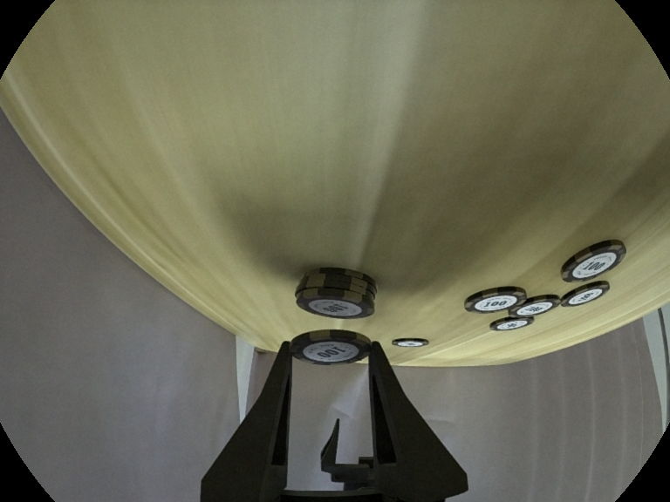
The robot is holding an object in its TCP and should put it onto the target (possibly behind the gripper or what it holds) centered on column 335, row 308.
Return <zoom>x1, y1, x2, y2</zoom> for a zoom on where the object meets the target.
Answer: <zoom>240, 270, 370, 400</zoom>
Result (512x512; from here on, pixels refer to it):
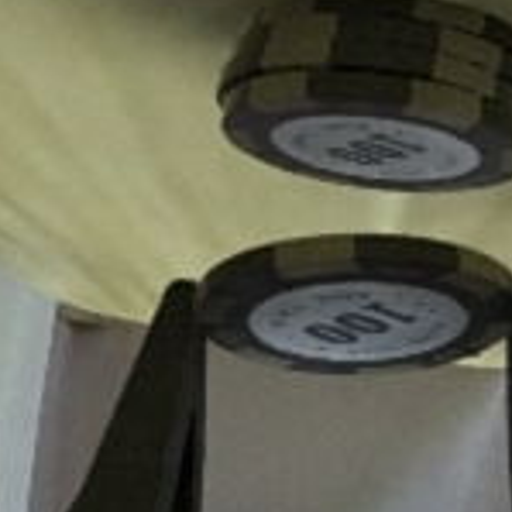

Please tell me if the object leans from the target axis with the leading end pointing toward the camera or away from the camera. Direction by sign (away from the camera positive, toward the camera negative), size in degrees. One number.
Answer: 15

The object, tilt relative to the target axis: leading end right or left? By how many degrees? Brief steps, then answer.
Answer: Leading end at (357, 301)
10 mm back along its center line: (359, 376)
If it were straight, that would be at (348, 379)
The difference has a component of 10.4 px right
At about 8.28 px/mm, that's 10.4 / 8.28 = 1.3 mm
Its tail end leans asin(1.3 / 10) = 7° that way, so its leading end points left
Final answer: left, 7°

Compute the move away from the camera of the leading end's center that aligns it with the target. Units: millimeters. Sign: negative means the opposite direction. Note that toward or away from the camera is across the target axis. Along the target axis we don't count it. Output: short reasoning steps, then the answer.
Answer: Leading end at (357, 301), target at (374, 152)
Gap along the axis ≈ 19.4 mm
Pushed straight on, it lands at (375, 156)
Its miss has a component of 3.7 px away from the camera
Scale that way ≈ 2.17 px/mm
Offset = 3.7 / 2.17 = 1.7 mm
Final answer: -1.7
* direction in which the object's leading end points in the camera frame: [-0.02, -0.72, 0.69]
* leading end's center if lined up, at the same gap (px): (356, 299)
